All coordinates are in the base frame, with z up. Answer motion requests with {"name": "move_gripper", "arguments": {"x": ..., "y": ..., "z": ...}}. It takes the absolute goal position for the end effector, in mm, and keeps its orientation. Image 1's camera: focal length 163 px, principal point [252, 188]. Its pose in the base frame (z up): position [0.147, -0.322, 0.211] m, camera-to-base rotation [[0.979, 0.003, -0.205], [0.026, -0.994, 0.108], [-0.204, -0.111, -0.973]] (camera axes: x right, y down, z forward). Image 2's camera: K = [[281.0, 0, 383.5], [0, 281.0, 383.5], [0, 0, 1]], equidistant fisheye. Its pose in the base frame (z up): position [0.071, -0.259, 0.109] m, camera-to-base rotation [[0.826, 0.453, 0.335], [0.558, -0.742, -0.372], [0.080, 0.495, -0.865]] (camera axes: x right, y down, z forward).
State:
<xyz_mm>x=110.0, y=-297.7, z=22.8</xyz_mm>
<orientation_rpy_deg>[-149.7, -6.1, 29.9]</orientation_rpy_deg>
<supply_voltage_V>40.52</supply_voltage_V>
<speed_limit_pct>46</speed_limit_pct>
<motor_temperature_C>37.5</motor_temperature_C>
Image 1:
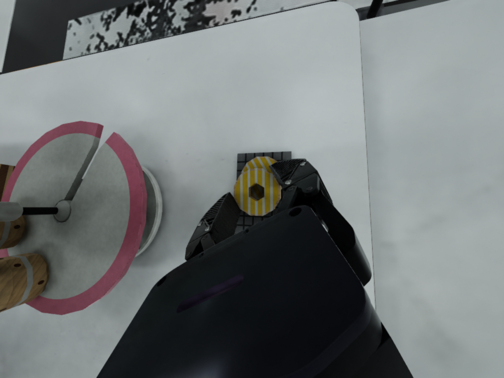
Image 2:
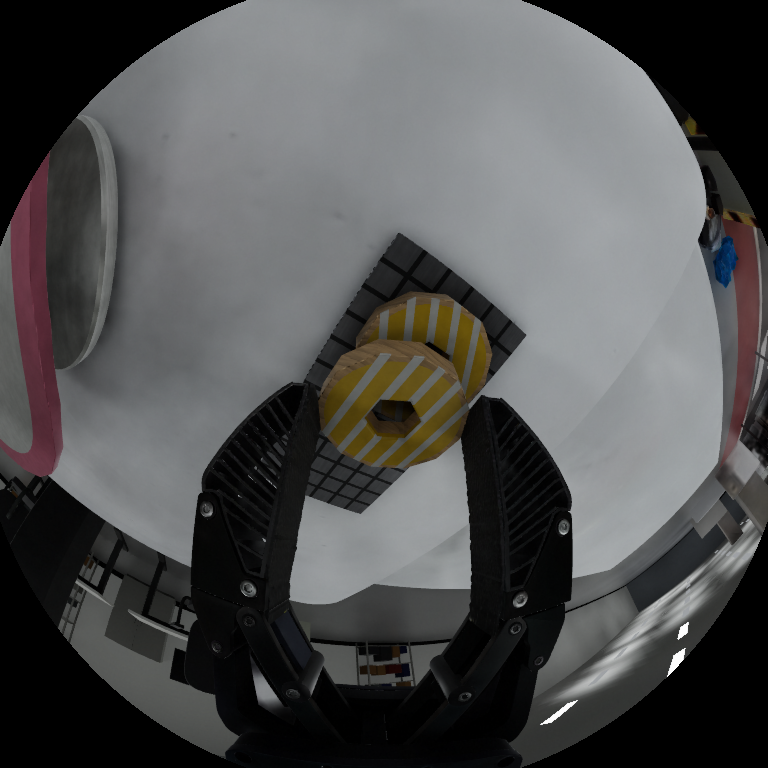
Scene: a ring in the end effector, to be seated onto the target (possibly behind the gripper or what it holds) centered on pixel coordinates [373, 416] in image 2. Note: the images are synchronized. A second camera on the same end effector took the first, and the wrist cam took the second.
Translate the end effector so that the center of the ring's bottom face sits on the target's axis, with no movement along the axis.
{"name": "move_gripper", "arguments": {"x": 113.6, "y": -315.8, "z": 22.8}}
